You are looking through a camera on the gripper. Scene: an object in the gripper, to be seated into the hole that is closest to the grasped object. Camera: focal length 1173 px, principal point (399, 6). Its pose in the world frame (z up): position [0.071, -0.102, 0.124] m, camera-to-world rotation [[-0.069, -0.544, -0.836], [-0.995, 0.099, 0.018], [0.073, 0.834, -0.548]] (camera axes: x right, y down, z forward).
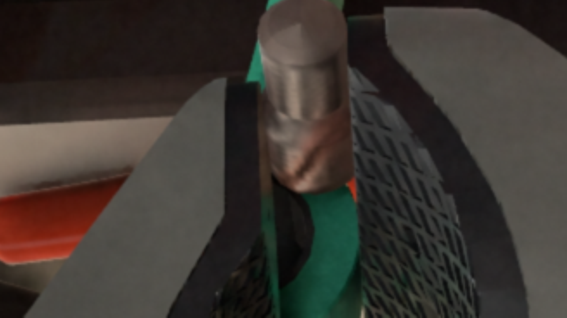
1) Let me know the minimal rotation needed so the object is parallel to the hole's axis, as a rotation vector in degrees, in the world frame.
[0, -6, 0]
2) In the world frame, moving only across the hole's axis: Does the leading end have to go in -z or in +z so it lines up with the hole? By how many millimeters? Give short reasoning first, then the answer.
Move right ≈ -7.7 mm, along [-0.08, -0.99, -0.15]
Move away from the camera ≈ -5.6 mm, along [0.01, 0.15, -0.99]
z: -7.7 × -0.15 + -5.6 × -0.99 = 6.7 mm
Final answer: +z, 6.7 mm
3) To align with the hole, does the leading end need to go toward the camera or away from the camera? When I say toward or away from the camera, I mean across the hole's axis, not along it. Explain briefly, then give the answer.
Leading end at (316, 157), hole at (244, 233)
Gap along the axis ≈ 0.8 mm
Pushed straight in, it lands at (316, 161)
Its miss has a component of 56.3 px away from the camera
Scale that way ≈ 10.02 px/mm
Offset = 56.3 / 10.02 = 5.6 mm
Final answer: Toward
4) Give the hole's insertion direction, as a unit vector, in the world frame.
[-1.00, 0.08, 0.00]
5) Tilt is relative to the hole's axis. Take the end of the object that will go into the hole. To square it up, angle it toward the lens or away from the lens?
Away from the lens
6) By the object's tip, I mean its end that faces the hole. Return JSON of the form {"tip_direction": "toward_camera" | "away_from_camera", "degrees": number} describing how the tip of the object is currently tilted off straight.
{"tip_direction": "toward_camera", "degrees": 6}
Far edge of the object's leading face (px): (308, 118)
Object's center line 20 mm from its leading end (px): (301, 25)
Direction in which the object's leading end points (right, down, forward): [0.00, 0.63, 0.78]
